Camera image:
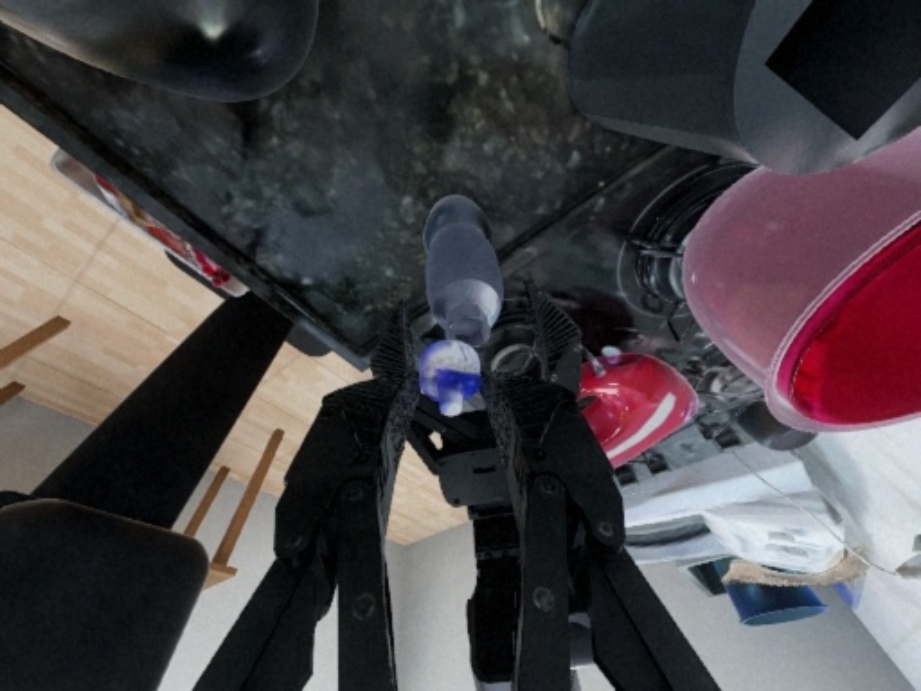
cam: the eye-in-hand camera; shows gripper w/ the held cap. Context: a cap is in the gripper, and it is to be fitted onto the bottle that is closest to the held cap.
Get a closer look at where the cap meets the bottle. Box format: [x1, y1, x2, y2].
[360, 280, 540, 460]
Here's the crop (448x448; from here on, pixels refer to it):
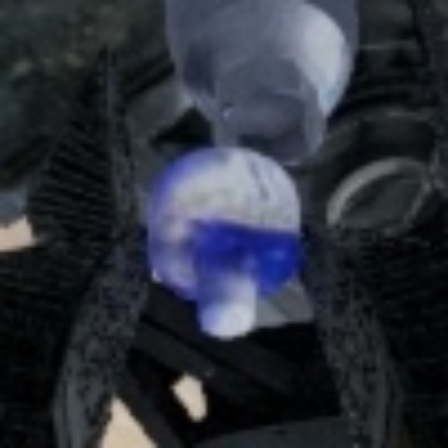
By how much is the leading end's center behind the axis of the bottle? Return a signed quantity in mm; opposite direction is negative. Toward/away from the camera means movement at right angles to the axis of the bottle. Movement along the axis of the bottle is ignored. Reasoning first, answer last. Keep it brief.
Leading end at (224, 203), bottle at (268, 131)
Gap along the axis ≈ 18.3 mm
Pushed straight on, it lands at (221, 148)
Its miss has a component of 13.3 px away from the viewer
Scale that way ≈ 3.6 px/mm
Offset = 13.3 / 3.6 = 3.7 mm
So: +3.7
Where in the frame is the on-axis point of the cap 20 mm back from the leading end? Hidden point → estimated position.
(225, 274)
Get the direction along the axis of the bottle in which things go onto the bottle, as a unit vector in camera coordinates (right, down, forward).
[-0.06, -0.63, 0.78]
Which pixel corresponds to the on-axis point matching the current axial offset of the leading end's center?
(274, 185)
